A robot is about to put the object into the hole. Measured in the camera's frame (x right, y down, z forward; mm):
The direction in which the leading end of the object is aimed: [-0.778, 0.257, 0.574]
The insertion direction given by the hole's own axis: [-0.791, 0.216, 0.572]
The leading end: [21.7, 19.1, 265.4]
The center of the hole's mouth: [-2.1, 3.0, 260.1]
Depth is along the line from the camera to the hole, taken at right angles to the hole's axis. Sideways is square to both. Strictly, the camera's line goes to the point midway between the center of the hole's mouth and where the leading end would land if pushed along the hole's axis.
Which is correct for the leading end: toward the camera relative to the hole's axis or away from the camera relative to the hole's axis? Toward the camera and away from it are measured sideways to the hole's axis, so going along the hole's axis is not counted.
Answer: away

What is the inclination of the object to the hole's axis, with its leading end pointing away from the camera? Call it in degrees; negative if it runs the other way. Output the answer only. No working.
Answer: 0

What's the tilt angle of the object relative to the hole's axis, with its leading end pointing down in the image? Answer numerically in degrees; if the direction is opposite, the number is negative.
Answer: 2

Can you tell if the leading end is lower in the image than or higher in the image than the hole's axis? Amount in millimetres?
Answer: lower, 20.9 mm
